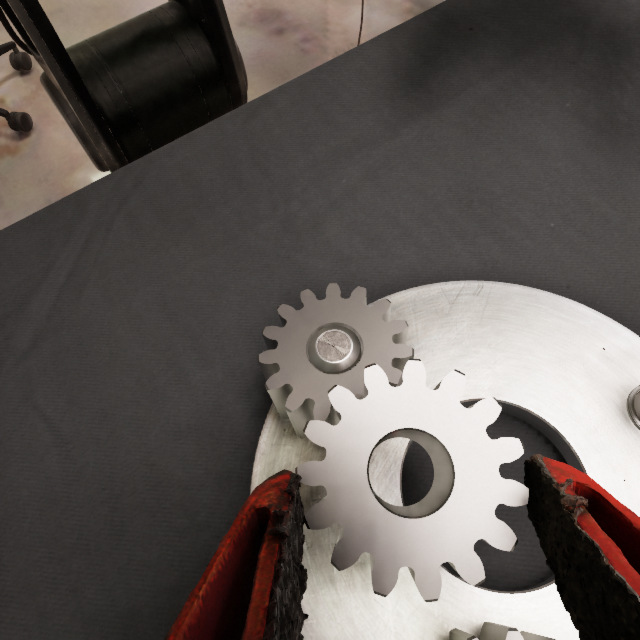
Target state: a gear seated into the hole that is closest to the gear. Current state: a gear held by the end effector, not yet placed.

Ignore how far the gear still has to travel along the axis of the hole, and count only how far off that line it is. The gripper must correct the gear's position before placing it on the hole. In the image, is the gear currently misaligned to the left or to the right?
To the left
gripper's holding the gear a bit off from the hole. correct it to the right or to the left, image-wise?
to the right
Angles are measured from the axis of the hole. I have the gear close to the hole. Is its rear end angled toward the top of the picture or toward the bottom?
Bottom
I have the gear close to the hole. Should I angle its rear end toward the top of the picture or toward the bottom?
Top
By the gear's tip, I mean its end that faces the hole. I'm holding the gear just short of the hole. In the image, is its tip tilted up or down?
Up
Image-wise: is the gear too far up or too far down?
Too far down
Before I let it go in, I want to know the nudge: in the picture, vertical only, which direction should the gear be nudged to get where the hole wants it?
Up
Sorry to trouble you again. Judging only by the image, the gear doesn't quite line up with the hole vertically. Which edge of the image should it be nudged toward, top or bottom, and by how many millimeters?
Top, 0.9 mm
